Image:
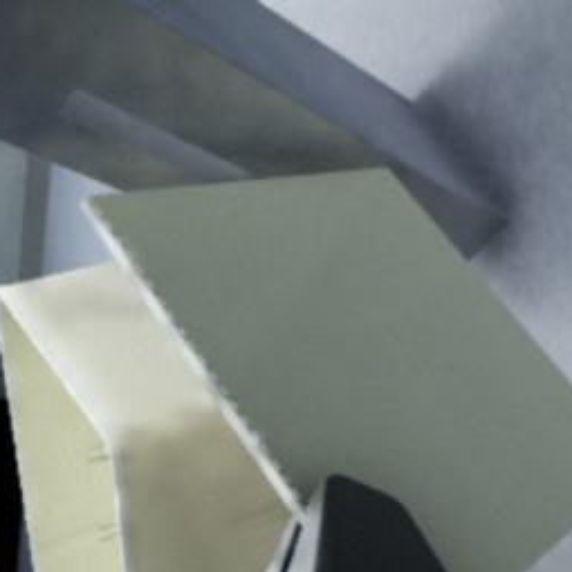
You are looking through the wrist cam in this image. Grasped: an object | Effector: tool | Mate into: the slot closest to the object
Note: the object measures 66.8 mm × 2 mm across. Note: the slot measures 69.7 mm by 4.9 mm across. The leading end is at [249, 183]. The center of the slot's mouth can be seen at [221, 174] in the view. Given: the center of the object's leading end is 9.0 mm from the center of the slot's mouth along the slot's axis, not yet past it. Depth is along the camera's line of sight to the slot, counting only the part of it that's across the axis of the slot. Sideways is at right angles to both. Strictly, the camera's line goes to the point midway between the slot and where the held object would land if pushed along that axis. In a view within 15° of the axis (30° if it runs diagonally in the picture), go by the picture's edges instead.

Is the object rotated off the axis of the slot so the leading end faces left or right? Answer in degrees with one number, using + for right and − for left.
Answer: -5
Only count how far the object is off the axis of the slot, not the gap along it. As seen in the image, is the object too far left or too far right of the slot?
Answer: Too far right
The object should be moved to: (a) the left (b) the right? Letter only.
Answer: a
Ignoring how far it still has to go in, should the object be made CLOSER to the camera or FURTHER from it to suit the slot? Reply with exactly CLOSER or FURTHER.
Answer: FURTHER
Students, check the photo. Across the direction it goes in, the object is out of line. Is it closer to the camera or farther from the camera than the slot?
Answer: Closer
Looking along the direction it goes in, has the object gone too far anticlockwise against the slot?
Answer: Yes
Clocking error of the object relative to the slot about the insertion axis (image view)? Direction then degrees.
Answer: CCW 18 deg
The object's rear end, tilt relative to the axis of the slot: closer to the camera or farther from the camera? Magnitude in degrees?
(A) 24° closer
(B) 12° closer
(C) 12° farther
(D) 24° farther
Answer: C
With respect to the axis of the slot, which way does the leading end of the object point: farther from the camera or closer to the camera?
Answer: Closer
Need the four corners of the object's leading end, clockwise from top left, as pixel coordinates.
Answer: [85, 195], [385, 165], [379, 173], [80, 206]
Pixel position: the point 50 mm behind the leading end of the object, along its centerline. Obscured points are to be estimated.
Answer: [440, 428]
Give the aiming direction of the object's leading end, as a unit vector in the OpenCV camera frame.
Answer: [-0.53, -0.74, 0.41]
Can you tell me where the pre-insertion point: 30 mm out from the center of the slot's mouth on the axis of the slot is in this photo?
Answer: [300, 301]
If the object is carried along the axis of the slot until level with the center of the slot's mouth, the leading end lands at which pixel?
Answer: [226, 147]
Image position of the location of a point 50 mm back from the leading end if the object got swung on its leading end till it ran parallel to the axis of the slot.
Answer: [401, 423]
